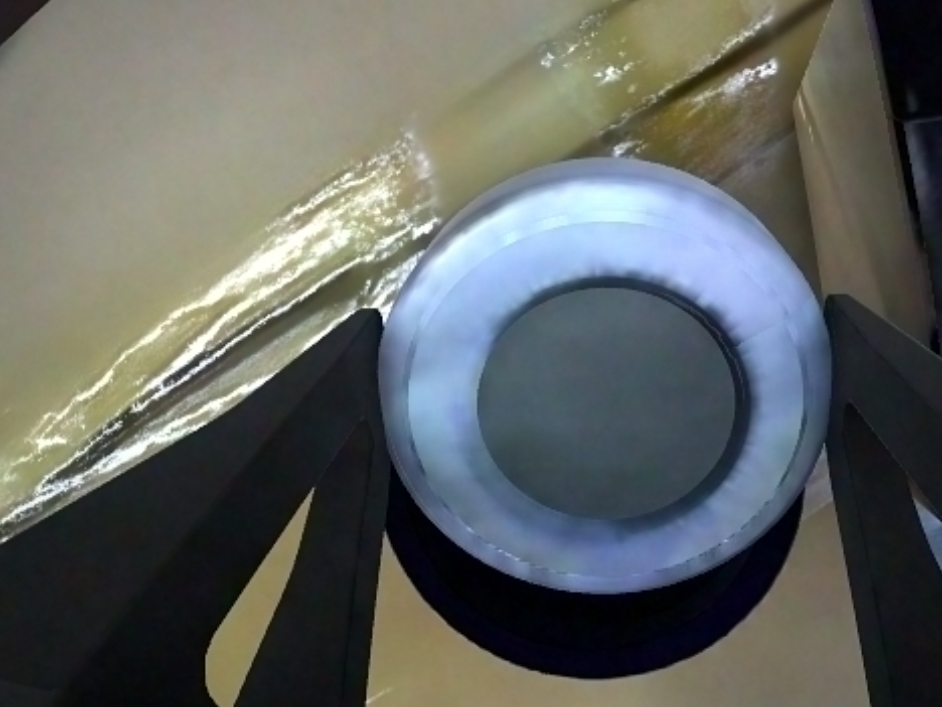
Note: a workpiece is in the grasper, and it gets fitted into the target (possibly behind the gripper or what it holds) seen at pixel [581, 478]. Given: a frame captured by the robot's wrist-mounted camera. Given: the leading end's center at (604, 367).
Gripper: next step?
Tilt the workpiece's back end 7° left and 19° up in the image, pivoting on its leading end. Move the workpiece 6.2 mm left and 20.0 mm down in the image. Then push it straight in.
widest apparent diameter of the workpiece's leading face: 416 px
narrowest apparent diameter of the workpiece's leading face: 383 px
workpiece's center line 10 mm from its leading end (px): (605, 396)
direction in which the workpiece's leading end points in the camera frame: [-0.03, -0.19, 0.98]
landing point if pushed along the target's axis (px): (618, 360)
